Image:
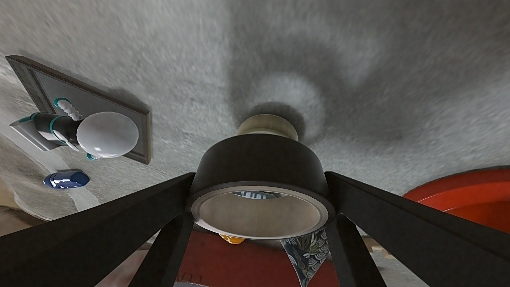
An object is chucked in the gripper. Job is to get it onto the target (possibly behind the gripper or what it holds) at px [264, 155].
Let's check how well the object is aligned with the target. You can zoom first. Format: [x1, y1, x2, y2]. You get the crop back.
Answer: [140, 87, 340, 287]
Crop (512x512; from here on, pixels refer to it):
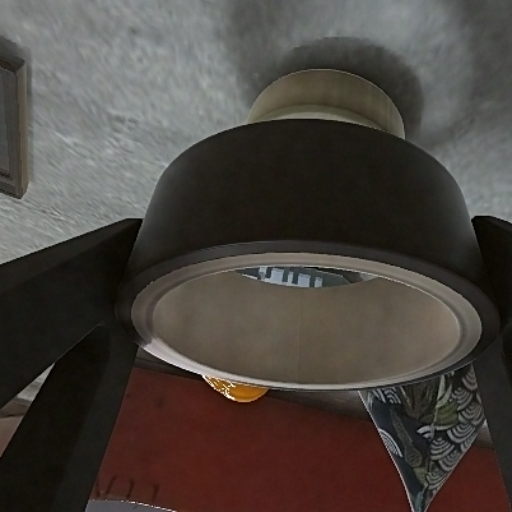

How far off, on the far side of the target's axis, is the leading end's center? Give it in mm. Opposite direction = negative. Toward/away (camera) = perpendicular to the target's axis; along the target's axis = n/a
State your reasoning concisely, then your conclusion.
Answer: Leading end at [306, 230], target at [318, 174]
Gap along the axis ≈ 14.0 mm
Pushed straight on, it lands at [316, 167]
Its miss has a component of 6.4 px towards the camera
Scale that way ≈ 3.65 px/mm
Offset = 6.4 / 3.65 = 1.8 mm
=> -1.8

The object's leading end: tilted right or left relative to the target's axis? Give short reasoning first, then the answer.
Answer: Leading end at [306, 230]
10 mm back along its center line: [304, 289]
If it were straight, that would be at [297, 288]
The difference has a component of 7.3 px right
At about 6.95 px/mm, that's 7.3 / 6.95 = 1.1 mm
Its tail end leans asin(1.1 / 10) = 6° that way, so its leading end points left
=> Left

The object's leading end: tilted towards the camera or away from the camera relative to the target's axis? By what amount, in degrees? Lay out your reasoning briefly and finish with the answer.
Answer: If it were straight, the object would be seen about 55° from end-on
It's seen about 57° from end-on
Its tail end leans 57 - 55 = 2° away from the camera, so its leading end points towards the camera
=> Towards, 2°

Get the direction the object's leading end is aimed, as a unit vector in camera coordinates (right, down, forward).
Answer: [0.05, -0.71, 0.71]
